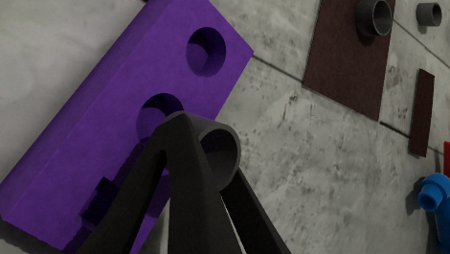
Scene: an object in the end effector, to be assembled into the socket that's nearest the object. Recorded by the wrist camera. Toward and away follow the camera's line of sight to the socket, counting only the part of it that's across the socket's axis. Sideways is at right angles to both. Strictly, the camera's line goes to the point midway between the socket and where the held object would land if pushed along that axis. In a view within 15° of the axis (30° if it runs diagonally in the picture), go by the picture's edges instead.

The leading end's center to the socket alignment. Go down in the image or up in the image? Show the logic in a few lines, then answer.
Leading end at [178, 140], socket at [161, 121]
Gap along the axis ≈ 13.1 mm
Pushed straight in, it lands at [162, 133]
Its miss has a component of 10.3 px down in the image
Scale that way ≈ 2.52 px/mm
Offset = 10.3 / 2.52 = 4.1 mm
Answer: up
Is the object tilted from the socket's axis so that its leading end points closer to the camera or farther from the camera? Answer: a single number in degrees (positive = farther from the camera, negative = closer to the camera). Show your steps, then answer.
Leading end at [178, 140]
20 mm back along its center line: [209, 154]
If it were straight, that would be at [209, 154]
The difference has a component of 0.4 px farther from the camera
At about 2.17 px/mm, that's 0.4 / 2.17 = 0.2 mm
Its tail end leans asin(0.2 / 20) = 1° that way, so its leading end points closer to the camera
Answer: -1
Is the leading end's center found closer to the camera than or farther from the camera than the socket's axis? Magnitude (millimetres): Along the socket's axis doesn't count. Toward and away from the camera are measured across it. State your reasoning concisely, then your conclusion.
Leading end at [178, 140], socket at [161, 121]
Gap along the axis ≈ 13.1 mm
Pushed straight in, it lands at [162, 133]
Its miss has a component of 5.1 px farther from the camera
Scale that way ≈ 1.98 px/mm
Offset = 5.1 / 1.98 = 2.6 mm
Answer: farther, 2.6 mm
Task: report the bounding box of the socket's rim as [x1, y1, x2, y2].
[136, 93, 184, 150]
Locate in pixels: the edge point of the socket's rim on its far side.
[182, 130]
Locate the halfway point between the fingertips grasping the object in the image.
[193, 138]
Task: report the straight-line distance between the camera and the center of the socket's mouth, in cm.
16.8 cm
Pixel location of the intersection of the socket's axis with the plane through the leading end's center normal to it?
[177, 128]
